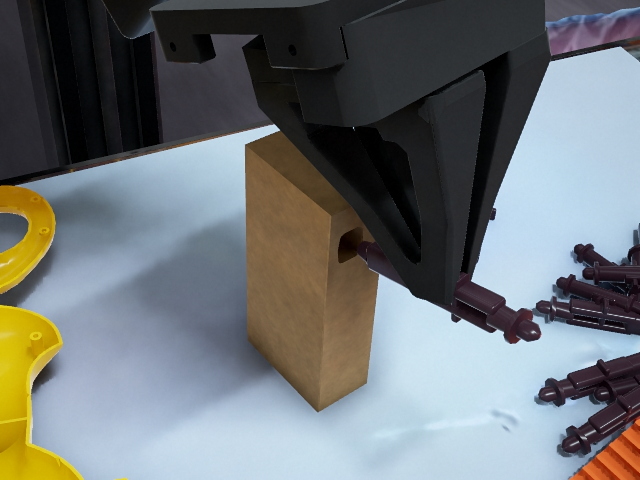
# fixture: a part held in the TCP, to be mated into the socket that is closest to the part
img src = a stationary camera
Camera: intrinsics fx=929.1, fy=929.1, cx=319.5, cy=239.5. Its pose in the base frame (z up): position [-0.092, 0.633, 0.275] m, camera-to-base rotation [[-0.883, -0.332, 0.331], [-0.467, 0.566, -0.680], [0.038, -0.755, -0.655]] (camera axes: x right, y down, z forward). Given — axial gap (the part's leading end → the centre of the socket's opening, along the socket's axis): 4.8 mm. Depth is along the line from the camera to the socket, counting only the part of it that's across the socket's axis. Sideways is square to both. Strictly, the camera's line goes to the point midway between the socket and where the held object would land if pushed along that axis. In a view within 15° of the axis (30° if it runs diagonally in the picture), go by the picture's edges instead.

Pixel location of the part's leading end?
(362, 247)

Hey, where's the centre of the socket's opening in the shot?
(350, 244)

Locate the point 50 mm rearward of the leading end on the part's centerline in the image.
(491, 312)

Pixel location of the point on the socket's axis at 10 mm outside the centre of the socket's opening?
(370, 262)

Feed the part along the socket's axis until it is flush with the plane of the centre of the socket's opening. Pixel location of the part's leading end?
(352, 239)

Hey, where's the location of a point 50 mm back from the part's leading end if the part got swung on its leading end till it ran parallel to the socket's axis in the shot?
(475, 342)

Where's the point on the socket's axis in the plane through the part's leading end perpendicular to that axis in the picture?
(360, 253)

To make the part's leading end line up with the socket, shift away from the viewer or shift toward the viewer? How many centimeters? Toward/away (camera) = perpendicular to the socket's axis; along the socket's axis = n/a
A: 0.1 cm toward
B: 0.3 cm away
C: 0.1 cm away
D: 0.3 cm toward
C

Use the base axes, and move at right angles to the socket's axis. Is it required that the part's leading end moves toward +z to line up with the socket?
no

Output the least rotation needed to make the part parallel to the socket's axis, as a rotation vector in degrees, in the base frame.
[-4, -8, -7]

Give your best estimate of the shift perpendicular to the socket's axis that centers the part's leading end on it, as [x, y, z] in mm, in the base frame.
[0.3, 0.7, -1.7]

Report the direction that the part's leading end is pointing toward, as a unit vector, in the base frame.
[0.94, -0.29, -0.16]
